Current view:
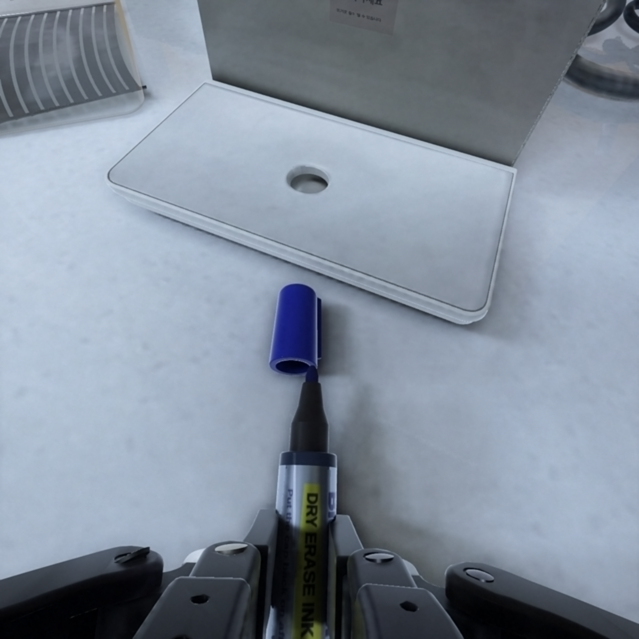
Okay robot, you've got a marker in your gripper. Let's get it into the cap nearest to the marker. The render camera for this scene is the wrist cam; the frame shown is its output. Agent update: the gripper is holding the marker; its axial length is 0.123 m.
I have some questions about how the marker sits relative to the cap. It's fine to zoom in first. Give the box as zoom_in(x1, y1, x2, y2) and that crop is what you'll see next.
zoom_in(230, 310, 380, 460)
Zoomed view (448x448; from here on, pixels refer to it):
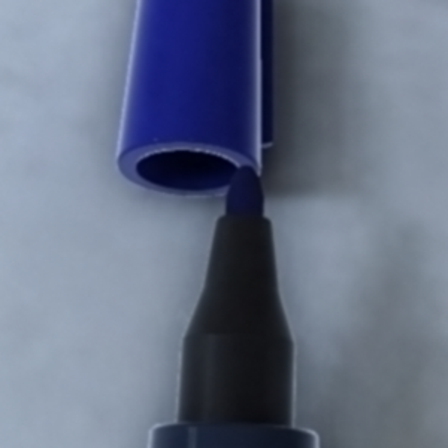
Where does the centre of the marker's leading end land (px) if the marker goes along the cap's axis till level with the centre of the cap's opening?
[247, 143]
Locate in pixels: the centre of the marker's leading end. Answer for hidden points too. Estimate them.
[246, 164]
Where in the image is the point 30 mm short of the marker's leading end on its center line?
[234, 427]
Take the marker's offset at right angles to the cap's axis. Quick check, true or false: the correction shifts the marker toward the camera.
False
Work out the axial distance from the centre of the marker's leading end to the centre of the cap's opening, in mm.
3 mm
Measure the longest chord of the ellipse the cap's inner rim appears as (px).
106 px
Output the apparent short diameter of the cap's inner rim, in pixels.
41 px
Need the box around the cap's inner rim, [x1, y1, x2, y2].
[135, 149, 240, 190]
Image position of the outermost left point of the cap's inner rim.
[135, 168]
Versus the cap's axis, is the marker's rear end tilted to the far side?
Yes
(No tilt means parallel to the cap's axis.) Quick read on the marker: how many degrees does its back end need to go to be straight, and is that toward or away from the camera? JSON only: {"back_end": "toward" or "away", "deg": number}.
{"back_end": "toward", "deg": 5.2}
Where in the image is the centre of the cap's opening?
[188, 170]
